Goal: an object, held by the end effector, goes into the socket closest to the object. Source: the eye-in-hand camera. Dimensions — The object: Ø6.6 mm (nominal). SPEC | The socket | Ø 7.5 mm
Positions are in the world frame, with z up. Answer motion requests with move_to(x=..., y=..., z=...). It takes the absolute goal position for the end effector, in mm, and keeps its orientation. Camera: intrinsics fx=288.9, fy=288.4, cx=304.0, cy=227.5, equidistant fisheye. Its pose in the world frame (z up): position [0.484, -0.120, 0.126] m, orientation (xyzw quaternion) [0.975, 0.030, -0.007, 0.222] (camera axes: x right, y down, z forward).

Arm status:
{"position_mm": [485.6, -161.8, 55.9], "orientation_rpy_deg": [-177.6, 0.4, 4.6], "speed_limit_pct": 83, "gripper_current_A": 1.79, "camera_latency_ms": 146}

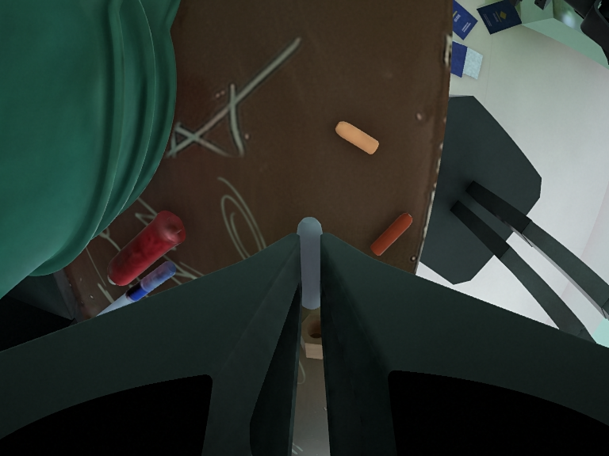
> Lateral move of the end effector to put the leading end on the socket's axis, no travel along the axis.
move_to(x=487.2, y=-161.6, z=55.6)
